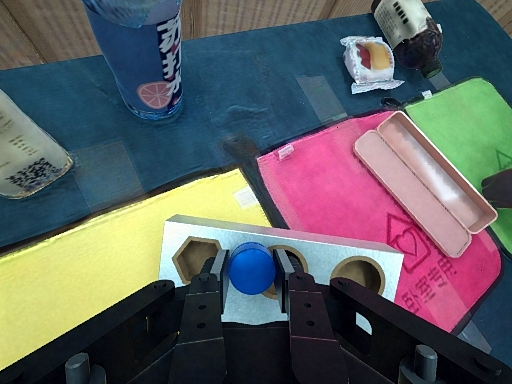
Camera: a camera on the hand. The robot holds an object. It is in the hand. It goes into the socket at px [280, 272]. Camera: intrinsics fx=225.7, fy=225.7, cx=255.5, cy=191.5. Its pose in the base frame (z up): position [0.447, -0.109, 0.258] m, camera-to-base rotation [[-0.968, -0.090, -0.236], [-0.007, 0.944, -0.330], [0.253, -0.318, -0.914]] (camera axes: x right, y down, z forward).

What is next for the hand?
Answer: Tilt the object's back end 4° further from the camera, pivoting on its leading end. Move the object 18.7 mm to the right and 12.3 mm further from the camera. Then slide it straight in.
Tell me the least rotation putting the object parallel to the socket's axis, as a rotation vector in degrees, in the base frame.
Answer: [-4, 1, 1]
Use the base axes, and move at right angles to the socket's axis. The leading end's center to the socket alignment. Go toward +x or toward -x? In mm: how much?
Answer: -x, 20.8 mm
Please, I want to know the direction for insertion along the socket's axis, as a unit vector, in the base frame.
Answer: [-0.21, -0.42, -0.88]
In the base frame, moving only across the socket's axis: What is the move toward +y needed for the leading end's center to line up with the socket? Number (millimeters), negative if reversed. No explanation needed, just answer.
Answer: 8.2
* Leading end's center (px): (251, 263)
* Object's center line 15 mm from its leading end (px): (251, 271)
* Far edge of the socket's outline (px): (283, 295)
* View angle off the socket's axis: 26°
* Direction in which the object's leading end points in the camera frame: [-0.03, -0.02, 1.00]
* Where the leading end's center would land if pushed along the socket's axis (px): (251, 260)
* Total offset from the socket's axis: 22.4 mm
